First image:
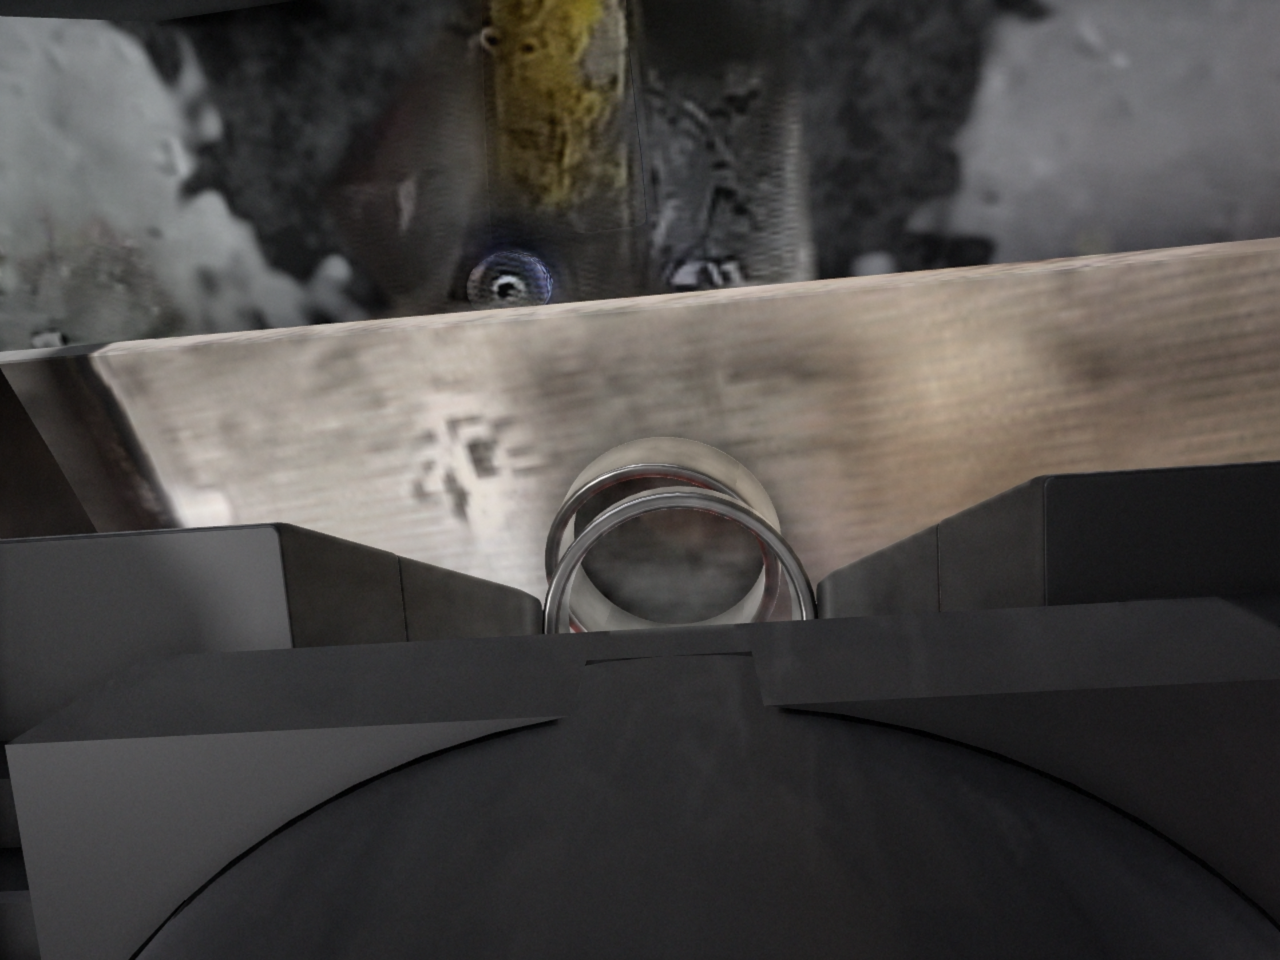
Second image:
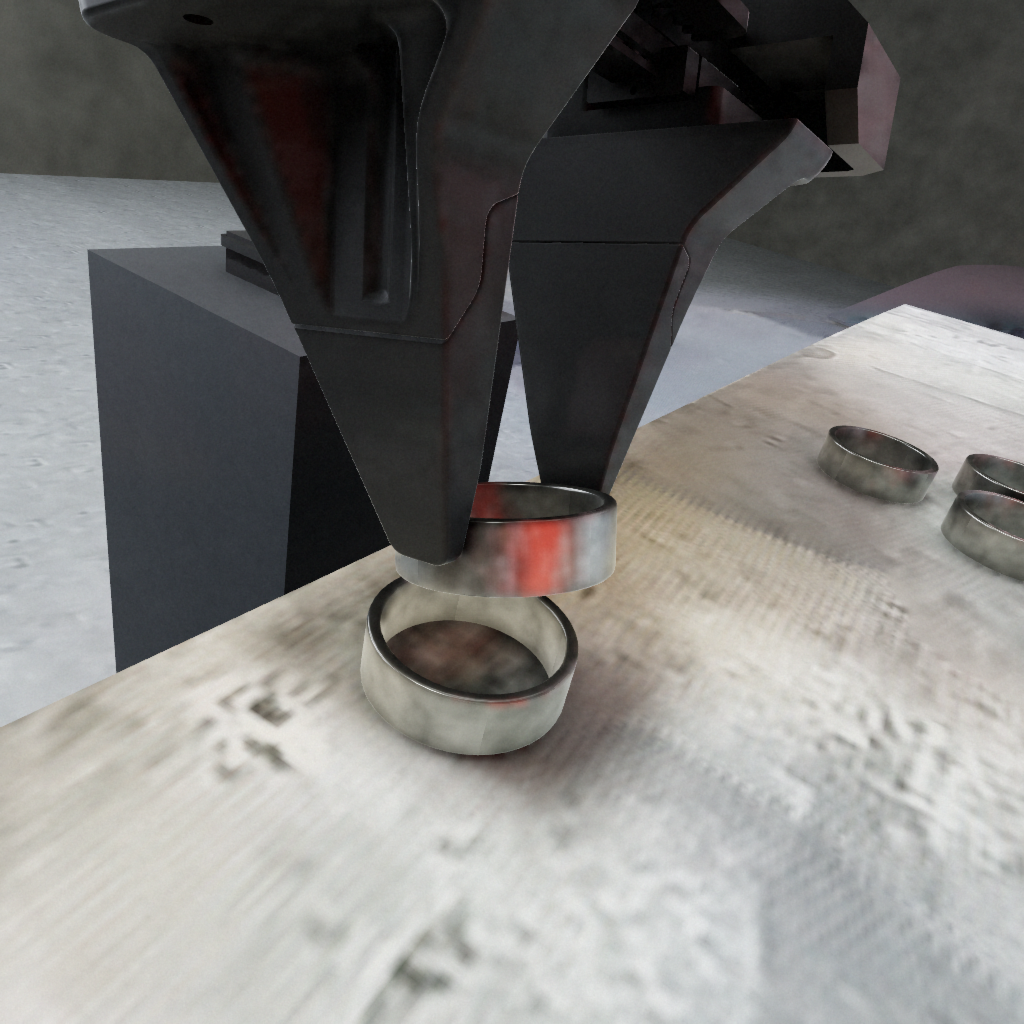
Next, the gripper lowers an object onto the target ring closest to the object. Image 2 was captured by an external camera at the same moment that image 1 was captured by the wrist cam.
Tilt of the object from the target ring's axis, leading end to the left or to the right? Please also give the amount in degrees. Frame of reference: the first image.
Left, 2°
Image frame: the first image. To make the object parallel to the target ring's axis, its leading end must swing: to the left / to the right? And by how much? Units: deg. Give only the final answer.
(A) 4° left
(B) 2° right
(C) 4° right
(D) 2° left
B
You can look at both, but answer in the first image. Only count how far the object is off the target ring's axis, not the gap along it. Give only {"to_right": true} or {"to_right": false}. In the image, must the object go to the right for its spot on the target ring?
{"to_right": false}
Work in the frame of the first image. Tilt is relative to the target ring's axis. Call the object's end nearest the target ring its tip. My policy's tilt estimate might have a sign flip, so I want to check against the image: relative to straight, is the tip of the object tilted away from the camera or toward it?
The tip is tilted away from the camera.
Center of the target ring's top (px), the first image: (659, 573)
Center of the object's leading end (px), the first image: (679, 613)
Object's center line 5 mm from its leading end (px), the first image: (679, 620)
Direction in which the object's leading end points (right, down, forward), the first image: [0.04, -0.06, 1.00]
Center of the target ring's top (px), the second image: (475, 625)
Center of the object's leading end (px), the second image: (505, 565)
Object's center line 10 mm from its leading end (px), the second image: (505, 509)
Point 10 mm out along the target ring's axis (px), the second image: (485, 580)
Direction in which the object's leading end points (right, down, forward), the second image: [0.00, 0.98, 0.19]
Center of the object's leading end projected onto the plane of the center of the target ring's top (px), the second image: (493, 617)
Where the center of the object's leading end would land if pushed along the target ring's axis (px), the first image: (688, 576)
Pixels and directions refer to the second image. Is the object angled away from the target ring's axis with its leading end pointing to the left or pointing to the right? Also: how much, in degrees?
Right, 12°
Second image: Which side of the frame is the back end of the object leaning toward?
Left
